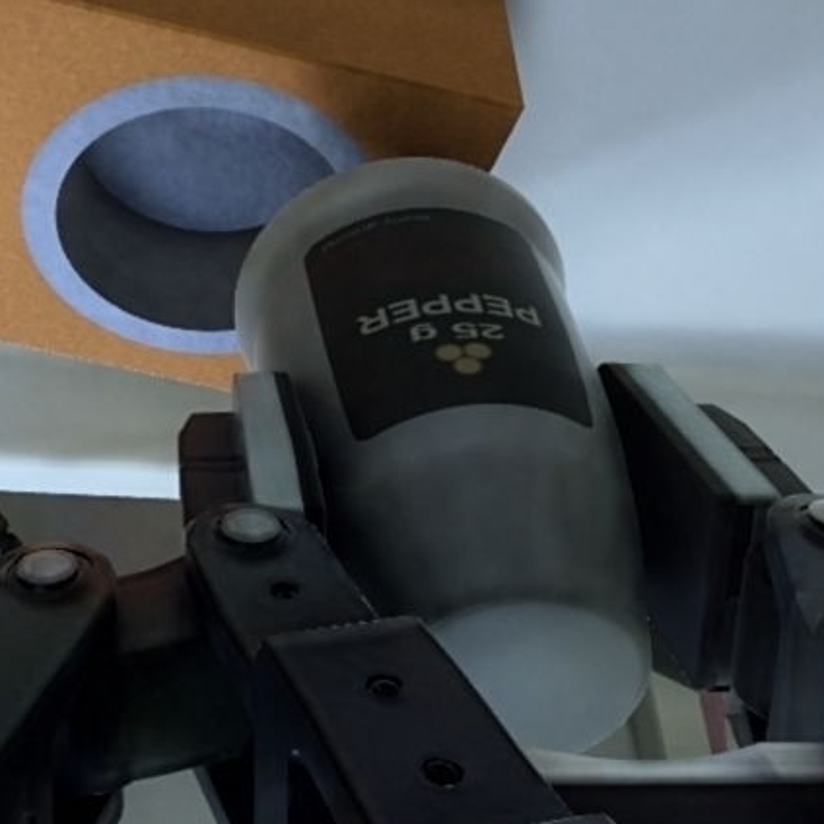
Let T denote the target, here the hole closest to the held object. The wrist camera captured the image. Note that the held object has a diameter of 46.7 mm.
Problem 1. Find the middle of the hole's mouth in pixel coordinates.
[202, 227]
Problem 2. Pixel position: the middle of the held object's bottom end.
[395, 298]
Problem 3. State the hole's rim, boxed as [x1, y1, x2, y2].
[56, 106, 352, 331]
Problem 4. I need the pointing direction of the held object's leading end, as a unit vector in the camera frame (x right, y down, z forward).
[0.00, -0.55, 0.84]
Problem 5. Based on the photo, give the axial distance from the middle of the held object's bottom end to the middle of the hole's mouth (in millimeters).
19.8 mm
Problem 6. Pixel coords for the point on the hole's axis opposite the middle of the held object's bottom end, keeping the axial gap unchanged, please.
[194, 316]
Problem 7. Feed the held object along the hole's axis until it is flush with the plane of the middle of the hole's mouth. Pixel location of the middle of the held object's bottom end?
[389, 207]
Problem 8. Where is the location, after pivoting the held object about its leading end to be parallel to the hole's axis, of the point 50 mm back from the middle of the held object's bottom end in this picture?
[415, 598]
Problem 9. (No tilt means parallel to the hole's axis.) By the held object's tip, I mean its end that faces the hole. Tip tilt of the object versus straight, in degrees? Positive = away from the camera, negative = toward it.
+10.2°
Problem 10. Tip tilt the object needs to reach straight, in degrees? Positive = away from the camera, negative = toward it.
-10.2°
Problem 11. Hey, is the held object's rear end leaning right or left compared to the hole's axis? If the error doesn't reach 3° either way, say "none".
right
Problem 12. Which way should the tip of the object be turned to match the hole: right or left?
Right
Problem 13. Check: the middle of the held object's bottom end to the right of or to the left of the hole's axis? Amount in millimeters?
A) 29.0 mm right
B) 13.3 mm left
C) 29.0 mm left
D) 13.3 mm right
A
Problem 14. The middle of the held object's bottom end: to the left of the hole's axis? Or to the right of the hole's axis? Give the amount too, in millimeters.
right, 29.0 mm
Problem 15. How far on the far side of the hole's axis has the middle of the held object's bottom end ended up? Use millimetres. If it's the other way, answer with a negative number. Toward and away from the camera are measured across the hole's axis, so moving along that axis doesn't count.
-4.4
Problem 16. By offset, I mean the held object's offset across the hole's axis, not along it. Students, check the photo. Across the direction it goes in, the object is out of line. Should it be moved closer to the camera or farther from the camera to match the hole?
Farther
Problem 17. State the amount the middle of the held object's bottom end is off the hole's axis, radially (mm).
29.4 mm
